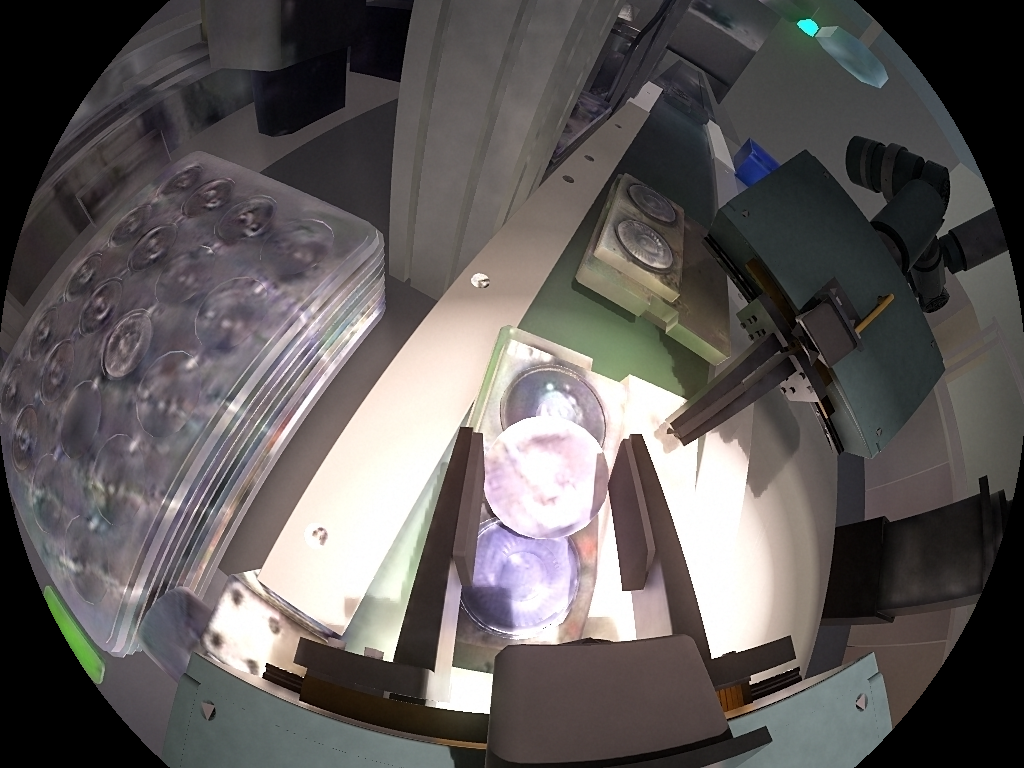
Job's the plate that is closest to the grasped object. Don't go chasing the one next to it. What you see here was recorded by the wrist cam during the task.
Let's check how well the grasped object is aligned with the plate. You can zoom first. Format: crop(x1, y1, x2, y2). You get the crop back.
crop(110, 160, 690, 740)
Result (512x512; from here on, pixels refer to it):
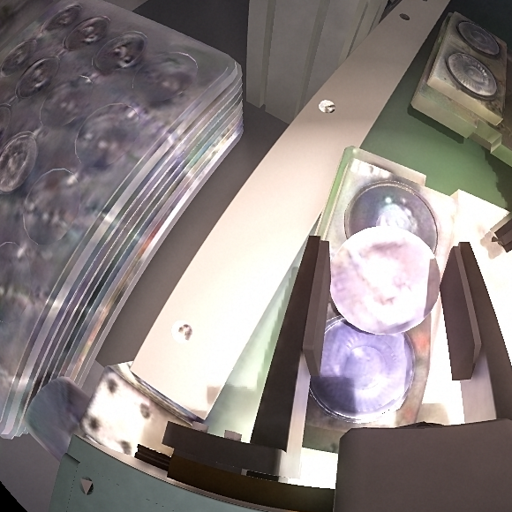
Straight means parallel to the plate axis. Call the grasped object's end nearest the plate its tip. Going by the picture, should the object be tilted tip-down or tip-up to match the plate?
tip-up
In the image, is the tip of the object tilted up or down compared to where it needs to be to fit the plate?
down
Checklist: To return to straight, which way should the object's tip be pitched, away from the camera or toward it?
The tip should be pitched 15° toward the camera.
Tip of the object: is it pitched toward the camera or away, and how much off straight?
Away, 15°
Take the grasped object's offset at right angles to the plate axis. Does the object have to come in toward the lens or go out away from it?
out
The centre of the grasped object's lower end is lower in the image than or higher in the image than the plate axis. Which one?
higher
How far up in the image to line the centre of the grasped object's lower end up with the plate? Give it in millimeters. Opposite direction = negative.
-7
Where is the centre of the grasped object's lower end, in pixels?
(385,278)
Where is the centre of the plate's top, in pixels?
(381,296)
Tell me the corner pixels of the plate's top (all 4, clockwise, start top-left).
(350,155), (458,198), (412,441), (271,417)
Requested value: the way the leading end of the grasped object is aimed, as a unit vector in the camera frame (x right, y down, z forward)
[0.01, 0.44, 0.90]
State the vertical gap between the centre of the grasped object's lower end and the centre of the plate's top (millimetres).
13 mm
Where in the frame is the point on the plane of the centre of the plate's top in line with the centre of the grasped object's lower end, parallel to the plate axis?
(374,283)
